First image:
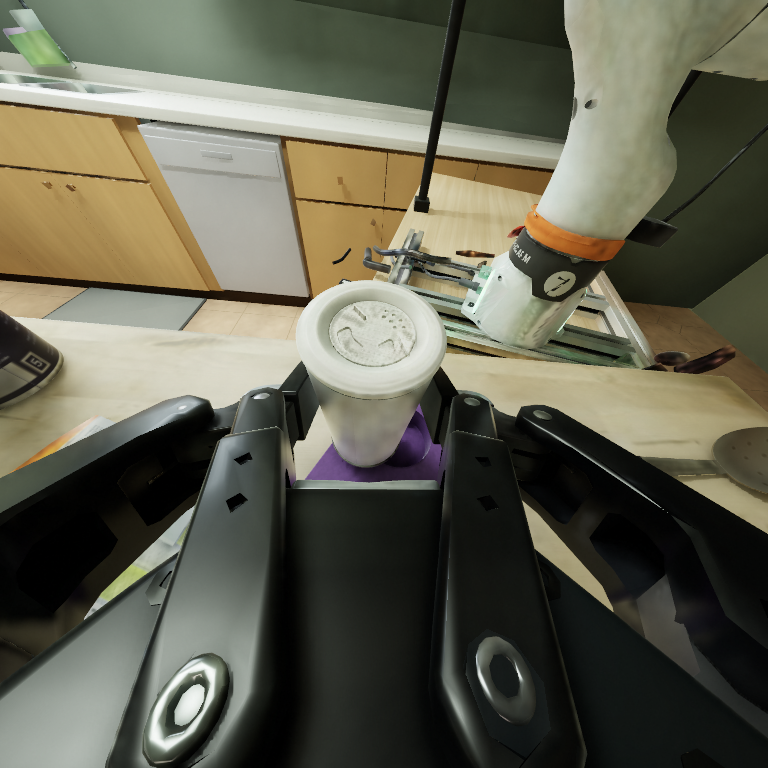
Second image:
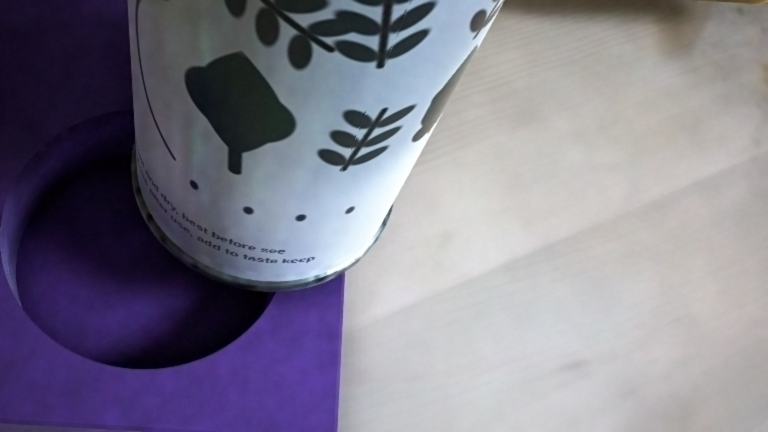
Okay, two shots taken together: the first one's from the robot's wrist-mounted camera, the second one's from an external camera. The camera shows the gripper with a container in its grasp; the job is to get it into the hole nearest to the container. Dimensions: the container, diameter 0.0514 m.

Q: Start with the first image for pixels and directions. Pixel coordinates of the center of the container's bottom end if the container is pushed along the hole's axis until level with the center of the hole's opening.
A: (366, 434)
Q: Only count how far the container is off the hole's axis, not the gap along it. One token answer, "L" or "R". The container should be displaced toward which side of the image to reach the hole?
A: R
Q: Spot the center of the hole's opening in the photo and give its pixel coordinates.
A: (398, 432)
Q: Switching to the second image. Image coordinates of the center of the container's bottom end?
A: (268, 171)
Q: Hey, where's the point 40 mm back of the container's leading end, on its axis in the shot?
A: (299, 39)
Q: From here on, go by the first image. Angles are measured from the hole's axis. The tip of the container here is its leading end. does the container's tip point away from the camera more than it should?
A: yes
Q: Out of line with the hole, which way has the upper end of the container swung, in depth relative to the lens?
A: Toward the lens
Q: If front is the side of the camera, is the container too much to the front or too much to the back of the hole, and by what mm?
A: Too much to the front, 7 mm.
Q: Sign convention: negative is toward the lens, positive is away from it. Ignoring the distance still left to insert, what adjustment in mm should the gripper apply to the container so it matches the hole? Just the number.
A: 7
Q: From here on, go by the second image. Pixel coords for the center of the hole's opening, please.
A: (152, 230)
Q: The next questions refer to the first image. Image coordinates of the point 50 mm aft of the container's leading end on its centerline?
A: (368, 403)
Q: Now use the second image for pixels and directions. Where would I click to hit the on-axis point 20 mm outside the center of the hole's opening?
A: (155, 190)
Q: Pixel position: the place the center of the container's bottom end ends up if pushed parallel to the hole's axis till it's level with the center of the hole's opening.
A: (264, 180)
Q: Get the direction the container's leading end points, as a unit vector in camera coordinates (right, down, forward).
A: [-0.25, 0.46, 0.86]
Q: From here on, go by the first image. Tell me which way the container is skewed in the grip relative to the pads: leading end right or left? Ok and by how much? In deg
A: left, 1 deg
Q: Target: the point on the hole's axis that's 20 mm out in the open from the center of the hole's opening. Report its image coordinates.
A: (402, 420)
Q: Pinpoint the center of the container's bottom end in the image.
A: (366, 431)
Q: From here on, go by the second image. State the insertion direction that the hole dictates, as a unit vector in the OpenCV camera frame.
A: [-0.29, 0.35, 0.89]
